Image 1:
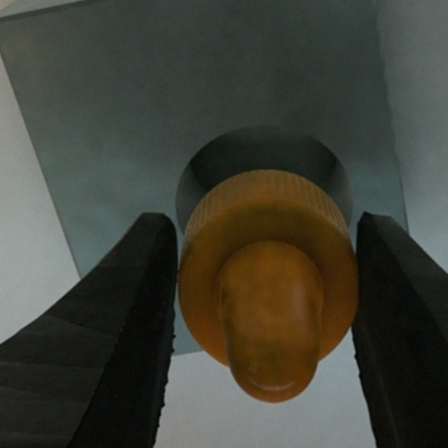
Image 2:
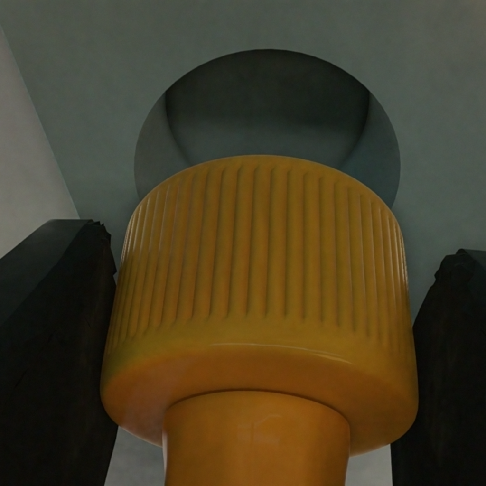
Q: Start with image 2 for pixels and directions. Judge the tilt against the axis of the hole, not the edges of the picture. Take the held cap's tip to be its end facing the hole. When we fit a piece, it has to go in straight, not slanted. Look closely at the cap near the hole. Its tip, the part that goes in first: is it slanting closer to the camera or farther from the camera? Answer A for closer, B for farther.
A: A
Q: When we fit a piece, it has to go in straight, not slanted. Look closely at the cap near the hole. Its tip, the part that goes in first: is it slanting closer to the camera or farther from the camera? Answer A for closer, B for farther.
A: A
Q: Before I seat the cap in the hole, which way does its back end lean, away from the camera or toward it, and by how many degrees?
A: Away from the camera, by 15 degrees.
